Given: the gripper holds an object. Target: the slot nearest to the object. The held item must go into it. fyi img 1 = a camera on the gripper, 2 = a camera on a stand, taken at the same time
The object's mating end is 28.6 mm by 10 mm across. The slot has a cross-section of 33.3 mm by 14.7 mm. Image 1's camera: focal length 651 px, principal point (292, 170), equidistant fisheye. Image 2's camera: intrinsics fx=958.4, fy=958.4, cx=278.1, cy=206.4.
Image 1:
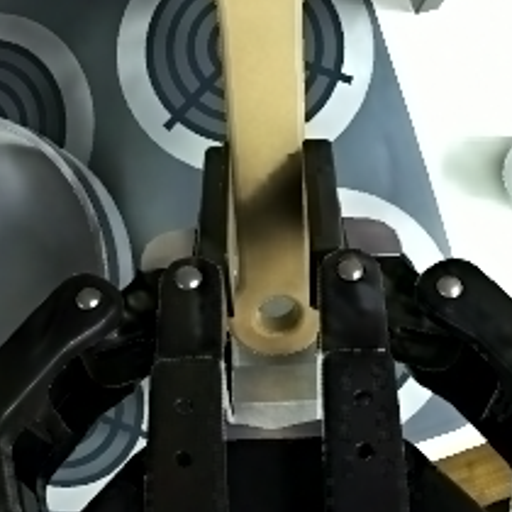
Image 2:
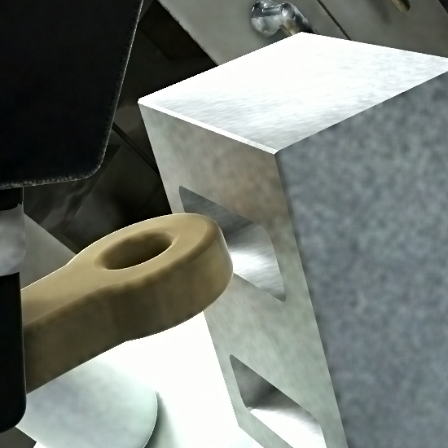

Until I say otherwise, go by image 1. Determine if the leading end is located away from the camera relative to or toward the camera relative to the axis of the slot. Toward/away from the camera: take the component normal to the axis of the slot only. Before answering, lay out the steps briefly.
Image 1: leading end at (278, 347), slot at (284, 348)
Image 2: leading end at (217, 237), slot at (229, 240)
Let g be the gap along the axis, d the offset away from image 1's camera, and s the offset to the right in image 1
s ≈ -1.7 mm
In image 1 it looks 0.4 mm out along the axis: 0.78 g + 0.63 d = 0.4
In image 2 it looks -1.5 mm across the axis (down is positive): 0.89 d - 0.46 s = -1.5
Solving: g = 2.6 mm, d = -2.6 mm
Final answer: toward
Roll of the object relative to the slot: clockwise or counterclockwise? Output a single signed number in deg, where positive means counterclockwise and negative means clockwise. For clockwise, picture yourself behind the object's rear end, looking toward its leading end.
5
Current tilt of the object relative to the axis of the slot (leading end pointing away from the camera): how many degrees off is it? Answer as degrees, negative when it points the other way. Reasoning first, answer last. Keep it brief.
If it were straight, the object would be seen about 51° from end-on
It's seen about 52° from end-on
Its rear end leans 52 - 51 = 1° away from the camera, so its leading end points toward the camera
Final answer: -1
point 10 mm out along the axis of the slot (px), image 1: (283, 321)
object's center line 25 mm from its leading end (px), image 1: (274, 274)
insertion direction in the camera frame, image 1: [0.03, 0.92, 0.40]
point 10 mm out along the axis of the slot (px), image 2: (181, 265)
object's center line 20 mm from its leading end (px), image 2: (117, 289)
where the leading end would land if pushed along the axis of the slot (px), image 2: (230, 230)
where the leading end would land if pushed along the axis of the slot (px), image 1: (279, 354)
